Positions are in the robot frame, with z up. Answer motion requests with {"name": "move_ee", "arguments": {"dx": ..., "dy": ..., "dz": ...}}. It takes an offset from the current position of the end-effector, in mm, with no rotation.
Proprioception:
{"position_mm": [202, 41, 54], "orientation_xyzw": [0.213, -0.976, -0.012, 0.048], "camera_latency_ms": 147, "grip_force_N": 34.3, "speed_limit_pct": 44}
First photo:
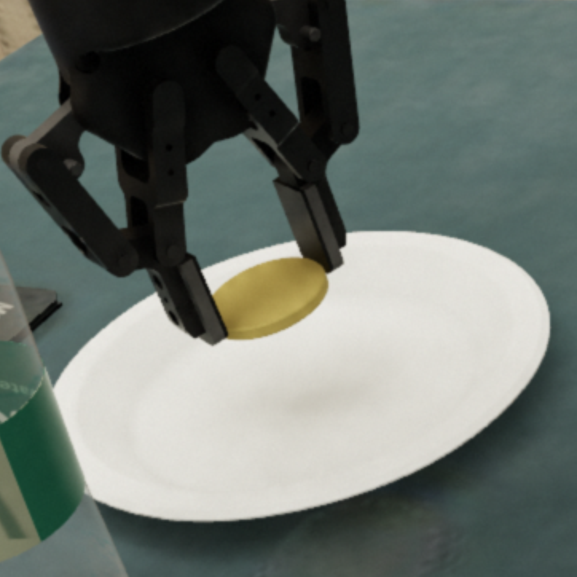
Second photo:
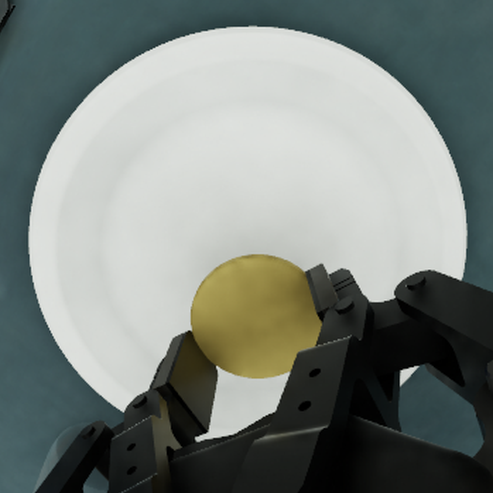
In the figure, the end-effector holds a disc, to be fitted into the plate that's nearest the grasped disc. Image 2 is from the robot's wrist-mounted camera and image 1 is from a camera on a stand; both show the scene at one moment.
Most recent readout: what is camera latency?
147 ms

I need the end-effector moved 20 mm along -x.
{"name": "move_ee", "arguments": {"dx": -20, "dy": 0, "dz": 0}}
